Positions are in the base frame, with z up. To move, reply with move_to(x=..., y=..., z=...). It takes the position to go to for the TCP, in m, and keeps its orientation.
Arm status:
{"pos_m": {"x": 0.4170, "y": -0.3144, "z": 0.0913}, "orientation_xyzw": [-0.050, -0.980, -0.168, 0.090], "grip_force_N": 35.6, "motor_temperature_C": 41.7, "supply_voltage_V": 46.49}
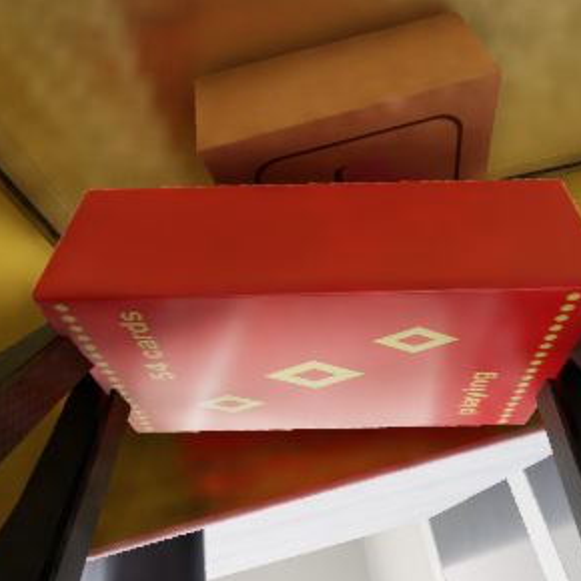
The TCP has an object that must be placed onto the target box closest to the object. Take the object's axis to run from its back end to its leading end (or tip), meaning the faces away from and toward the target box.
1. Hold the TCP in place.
move_to(x=0.4170, y=-0.3144, z=0.0913)

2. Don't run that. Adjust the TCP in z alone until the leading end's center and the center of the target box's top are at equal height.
move_to(x=0.4170, y=-0.3144, z=0.0789)
